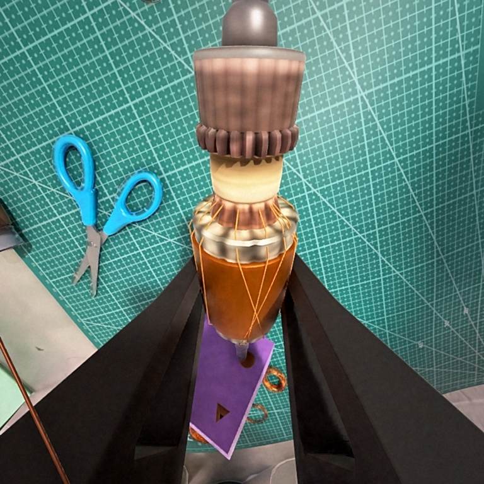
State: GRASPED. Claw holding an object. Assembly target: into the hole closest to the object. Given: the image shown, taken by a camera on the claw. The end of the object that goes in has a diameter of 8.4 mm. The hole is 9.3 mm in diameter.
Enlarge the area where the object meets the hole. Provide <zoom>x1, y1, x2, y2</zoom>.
<zoom>200, 300, 300, 400</zoom>
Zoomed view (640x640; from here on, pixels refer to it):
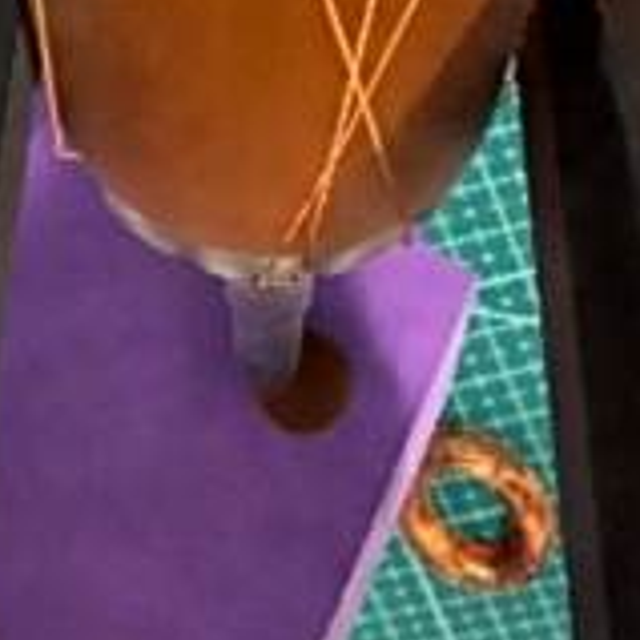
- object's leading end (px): (267, 356)
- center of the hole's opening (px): (302, 380)
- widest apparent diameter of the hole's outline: 103 px
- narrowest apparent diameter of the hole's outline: 93 px
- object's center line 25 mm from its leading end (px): (269, 246)
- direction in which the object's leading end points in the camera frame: [-0.01, 0.77, 0.64]
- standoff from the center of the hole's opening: 0.6 mm
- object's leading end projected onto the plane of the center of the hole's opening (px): (267, 359)
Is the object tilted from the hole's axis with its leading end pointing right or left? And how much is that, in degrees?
0 degrees
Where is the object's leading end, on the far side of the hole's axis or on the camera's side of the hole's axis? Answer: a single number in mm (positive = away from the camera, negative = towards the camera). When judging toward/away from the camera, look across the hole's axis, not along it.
+1.7
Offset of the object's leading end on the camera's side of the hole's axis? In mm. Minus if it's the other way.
-1.7
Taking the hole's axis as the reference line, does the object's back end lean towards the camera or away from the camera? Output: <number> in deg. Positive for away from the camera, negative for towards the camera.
-1
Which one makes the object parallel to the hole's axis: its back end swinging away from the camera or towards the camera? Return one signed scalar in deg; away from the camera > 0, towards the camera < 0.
+1
